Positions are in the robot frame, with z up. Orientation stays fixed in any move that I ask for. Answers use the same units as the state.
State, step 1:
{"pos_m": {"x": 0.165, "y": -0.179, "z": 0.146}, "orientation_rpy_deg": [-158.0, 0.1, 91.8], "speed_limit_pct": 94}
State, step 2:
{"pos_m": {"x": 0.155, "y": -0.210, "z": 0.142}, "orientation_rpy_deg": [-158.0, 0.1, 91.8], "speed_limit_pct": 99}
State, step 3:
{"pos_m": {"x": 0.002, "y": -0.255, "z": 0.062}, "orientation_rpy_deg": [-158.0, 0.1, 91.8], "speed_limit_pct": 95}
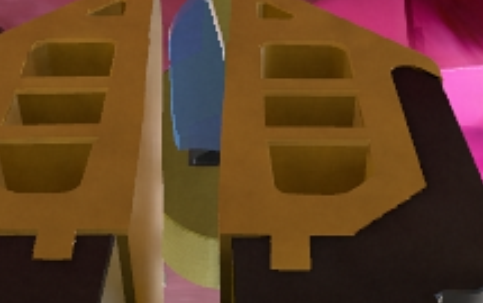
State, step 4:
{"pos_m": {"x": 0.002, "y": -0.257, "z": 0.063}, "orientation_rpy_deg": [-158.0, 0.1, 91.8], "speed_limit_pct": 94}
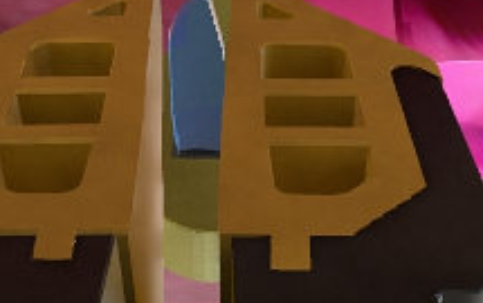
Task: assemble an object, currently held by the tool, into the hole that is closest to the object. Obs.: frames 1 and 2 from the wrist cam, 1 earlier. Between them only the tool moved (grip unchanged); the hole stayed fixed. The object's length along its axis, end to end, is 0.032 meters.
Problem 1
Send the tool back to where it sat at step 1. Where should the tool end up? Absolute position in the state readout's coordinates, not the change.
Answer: {"x": 0.165, "y": -0.179, "z": 0.146}

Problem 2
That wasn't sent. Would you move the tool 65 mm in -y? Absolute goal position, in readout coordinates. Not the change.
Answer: {"x": 0.002, "y": -0.322, "z": 0.063}

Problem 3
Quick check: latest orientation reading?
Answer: [-158.0, 0.1, 91.8]
